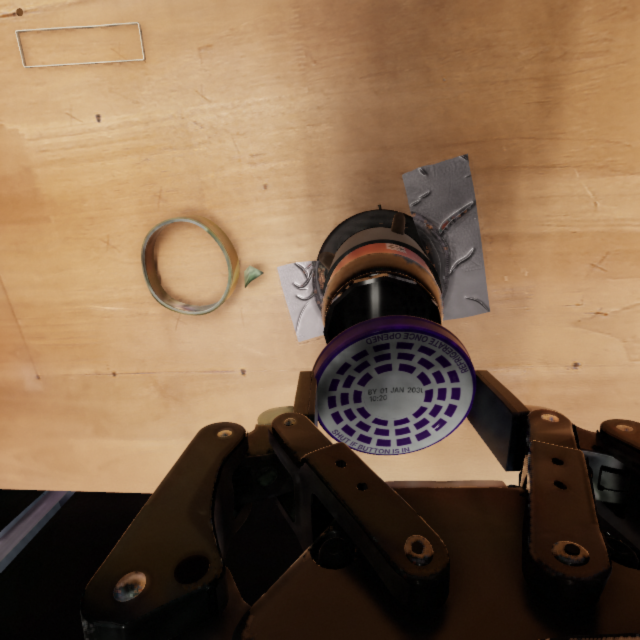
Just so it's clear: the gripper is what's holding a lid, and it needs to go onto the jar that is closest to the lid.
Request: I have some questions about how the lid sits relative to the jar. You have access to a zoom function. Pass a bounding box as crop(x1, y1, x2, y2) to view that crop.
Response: crop(220, 230, 530, 540)
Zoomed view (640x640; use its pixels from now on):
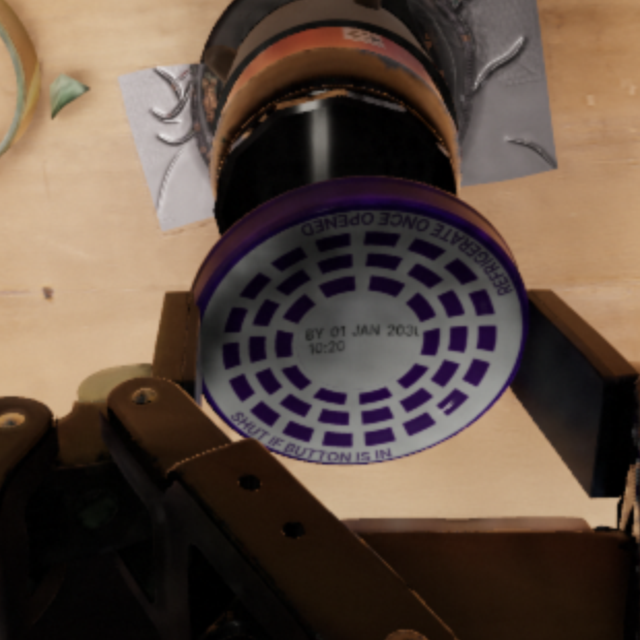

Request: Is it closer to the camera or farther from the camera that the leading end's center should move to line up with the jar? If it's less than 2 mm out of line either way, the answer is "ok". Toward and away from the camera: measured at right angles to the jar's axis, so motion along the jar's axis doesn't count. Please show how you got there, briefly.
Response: Leading end at (351,320), jar at (334,215)
Gap along the axis ≈ 40.7 mm
Pushed straight on, it lands at (344,241)
Its miss has a component of 26.2 px farther from the camera
Scale that way ≈ 3.74 px/mm
Offset = 26.2 / 3.74 = 7.0 mm
Answer: closer

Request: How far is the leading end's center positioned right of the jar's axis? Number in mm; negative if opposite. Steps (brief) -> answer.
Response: Leading end at (351,320), jar at (334,215)
Gap along the axis ≈ 40.7 mm
Pushed straight on, it lands at (344,241)
Its miss has a component of 8.0 px right
Scale that way ≈ 4.08 px/mm
Offset = 8.0 / 4.08 = 2.0 mm
Answer: +2.0

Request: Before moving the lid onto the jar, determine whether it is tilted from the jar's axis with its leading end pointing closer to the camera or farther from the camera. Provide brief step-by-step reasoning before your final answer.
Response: Leading end at (351,320)
10 mm back along its center line: (360,353)
If it were straight, that would be at (354,345)
The difference has a component of 8.5 px farther from the camera
At about 4.61 px/mm, that's 8.5 / 4.61 = 1.8 mm
Its rear end leans asin(1.8 / 10) = 10° that way, so its leading end points closer to the camera
Answer: closer

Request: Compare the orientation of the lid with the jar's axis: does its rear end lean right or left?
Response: right

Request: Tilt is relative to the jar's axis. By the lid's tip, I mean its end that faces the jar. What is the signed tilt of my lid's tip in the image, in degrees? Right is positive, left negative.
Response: -6°
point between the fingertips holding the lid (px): (346,322)
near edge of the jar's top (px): (325,95)
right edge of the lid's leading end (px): (520,301)
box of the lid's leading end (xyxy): [186, 174, 520, 439]
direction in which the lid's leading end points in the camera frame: [0.00, -0.49, 0.87]
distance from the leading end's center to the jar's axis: 7.3 mm
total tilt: 12°
